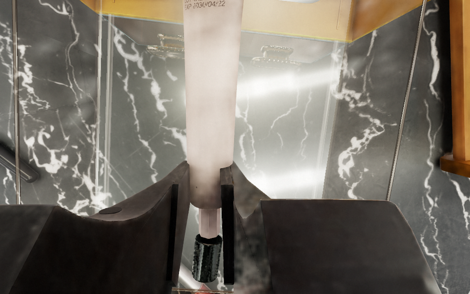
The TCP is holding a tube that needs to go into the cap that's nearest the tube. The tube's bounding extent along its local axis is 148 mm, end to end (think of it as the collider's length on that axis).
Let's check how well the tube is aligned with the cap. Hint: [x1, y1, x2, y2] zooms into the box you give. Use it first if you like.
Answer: [140, 170, 240, 270]
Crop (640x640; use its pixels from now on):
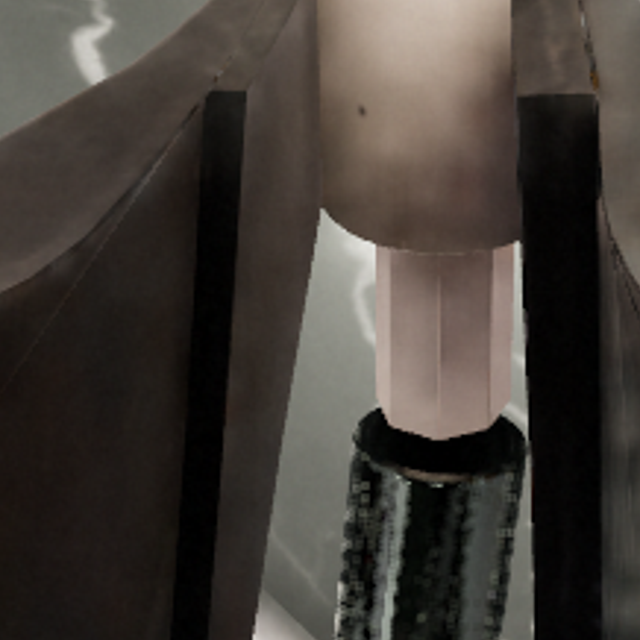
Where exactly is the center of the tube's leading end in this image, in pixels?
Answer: [443, 396]
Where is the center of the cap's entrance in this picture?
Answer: [441, 437]
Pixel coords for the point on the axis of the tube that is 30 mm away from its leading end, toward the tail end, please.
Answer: [446, 120]
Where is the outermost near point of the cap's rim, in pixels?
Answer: [437, 474]
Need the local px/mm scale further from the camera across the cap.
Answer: 4.9
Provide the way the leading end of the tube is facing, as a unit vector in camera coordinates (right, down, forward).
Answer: [-0.04, 0.95, 0.30]
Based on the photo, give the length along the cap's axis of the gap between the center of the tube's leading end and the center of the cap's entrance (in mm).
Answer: 5.0 mm
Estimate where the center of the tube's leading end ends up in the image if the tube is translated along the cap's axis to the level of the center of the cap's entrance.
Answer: [438, 445]
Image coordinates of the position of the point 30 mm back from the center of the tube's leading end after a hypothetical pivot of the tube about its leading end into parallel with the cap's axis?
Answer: [478, 100]
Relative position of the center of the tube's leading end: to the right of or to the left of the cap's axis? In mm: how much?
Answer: Left, 0.3 mm
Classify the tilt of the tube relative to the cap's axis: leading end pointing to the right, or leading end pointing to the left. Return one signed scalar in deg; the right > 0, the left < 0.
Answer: 5
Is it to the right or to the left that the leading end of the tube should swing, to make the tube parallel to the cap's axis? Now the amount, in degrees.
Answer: Left, 5 deg
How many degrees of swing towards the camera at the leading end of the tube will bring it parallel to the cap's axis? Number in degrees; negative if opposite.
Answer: 11
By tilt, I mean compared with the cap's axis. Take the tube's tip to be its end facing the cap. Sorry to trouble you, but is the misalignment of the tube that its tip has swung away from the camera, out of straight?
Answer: Yes
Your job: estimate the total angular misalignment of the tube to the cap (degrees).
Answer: 12 deg
